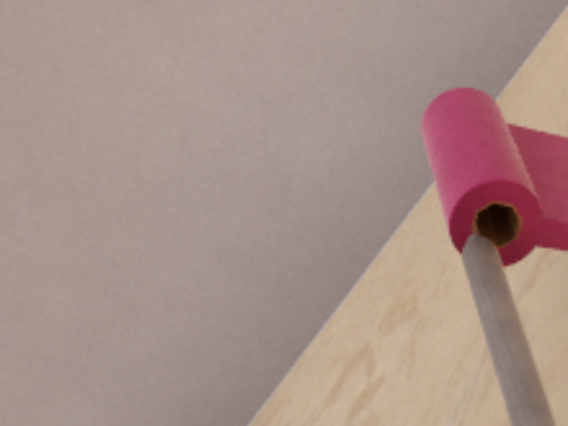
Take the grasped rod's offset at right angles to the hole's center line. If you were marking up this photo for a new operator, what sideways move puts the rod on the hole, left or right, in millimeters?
Right, 5 mm

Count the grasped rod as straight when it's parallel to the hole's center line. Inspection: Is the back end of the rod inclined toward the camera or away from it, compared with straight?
The back end is inclined 4.8° away from the camera.
